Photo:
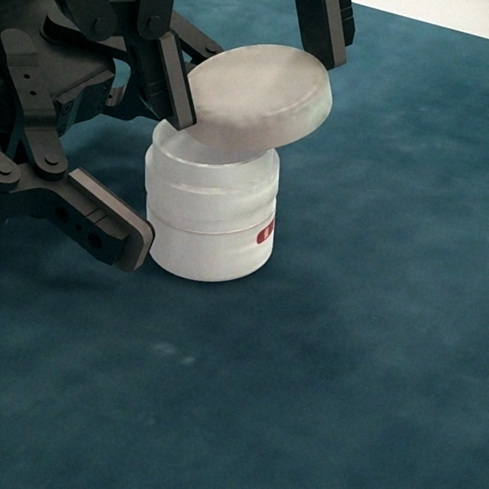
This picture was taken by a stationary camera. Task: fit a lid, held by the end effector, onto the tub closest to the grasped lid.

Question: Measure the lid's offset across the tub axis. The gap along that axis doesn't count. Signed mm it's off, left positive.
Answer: -15.5 mm

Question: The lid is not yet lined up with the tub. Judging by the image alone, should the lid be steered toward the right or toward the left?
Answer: Toward the left

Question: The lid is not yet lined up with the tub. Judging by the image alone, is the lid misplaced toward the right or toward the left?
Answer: Toward the right

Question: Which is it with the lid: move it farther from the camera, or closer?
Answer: Move it closer to the camera, 7.8 mm.

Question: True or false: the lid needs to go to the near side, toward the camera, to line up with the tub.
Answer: True

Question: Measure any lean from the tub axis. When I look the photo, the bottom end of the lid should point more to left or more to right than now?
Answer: left

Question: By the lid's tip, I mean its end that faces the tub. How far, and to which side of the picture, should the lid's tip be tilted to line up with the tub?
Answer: 10° to the left

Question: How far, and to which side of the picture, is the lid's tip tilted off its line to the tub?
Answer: 10° to the right

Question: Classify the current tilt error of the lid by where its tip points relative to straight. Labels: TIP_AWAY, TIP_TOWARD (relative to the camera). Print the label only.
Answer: TIP_AWAY
